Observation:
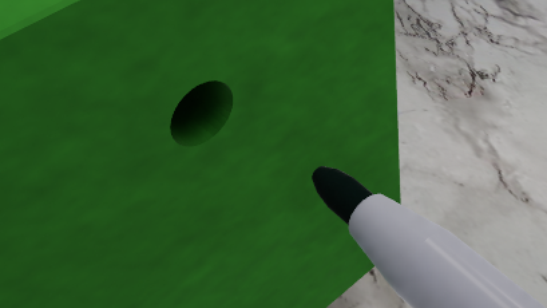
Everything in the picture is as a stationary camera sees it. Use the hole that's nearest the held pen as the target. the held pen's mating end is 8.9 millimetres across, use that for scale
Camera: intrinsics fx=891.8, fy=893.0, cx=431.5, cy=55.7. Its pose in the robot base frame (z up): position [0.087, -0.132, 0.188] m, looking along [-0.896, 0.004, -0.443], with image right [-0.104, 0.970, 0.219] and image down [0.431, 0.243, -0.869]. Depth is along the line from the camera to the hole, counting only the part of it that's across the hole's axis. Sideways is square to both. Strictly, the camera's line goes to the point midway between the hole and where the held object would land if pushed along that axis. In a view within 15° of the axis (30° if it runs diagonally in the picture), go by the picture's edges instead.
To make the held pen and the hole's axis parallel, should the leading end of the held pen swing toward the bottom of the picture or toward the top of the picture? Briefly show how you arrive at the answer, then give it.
Leading end at [314, 170]
20 mm back along its center line: [437, 274]
If it were straight, that would be at [441, 267]
The difference has a component of 7.6 px toward the bottom of the picture
At about 9.67 px/mm, that's 7.6 / 9.67 = 0.8 mm
Its tail end leans asin(0.8 / 20) = 2° that way, so its leading end points toward the top of the picture
Final answer: Down

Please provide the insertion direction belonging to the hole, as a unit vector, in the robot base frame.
[-0.58, -0.82, 0.00]

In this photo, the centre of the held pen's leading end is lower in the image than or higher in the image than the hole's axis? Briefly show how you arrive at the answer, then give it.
Leading end at [314, 170], hole at [202, 114]
Gap along the axis ≈ 20.8 mm
Pushed straight in, it lands at [207, 87]
Its miss has a component of 23.9 px toward the top of the picture
Scale that way ≈ 7.87 px/mm
Offset = 23.9 / 7.87 = 3.0 mm
Final answer: Higher

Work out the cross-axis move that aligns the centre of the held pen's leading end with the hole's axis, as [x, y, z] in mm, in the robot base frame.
[0.2, -0.1, -4.0]

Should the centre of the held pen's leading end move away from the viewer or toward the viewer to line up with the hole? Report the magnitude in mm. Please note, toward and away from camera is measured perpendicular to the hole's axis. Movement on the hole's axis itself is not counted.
2.6 mm away

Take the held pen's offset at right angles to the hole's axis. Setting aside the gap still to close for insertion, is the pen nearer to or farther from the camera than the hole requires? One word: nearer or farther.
nearer
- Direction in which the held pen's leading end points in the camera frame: [-0.71, -0.49, 0.50]
